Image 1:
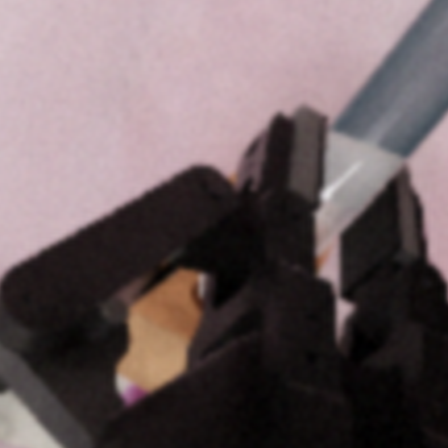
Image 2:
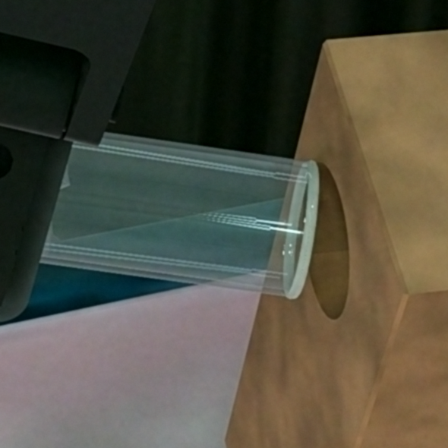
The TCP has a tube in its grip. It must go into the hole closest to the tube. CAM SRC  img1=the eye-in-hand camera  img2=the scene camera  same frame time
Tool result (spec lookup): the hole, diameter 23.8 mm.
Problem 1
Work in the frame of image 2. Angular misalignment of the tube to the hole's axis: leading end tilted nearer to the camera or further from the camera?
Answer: Nearer
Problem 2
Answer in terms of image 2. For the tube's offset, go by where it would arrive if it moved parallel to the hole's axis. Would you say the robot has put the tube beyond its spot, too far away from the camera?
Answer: No
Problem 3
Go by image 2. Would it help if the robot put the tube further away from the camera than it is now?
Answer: Yes
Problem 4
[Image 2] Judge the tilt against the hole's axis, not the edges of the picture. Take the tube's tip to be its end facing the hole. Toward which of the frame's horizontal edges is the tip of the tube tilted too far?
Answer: Toward the bottom edge
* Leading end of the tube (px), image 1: (229,297)
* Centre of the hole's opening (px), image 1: (230,300)
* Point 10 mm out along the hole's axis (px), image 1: (241,275)
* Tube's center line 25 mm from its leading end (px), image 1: (278,244)
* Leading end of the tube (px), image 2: (306,229)
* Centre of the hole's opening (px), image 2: (325,240)
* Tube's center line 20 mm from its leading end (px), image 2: (173,211)
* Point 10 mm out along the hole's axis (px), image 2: (261,247)
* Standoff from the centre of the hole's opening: 3.7 mm
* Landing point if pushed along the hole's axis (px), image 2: (329,227)
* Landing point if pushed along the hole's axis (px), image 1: (225,306)
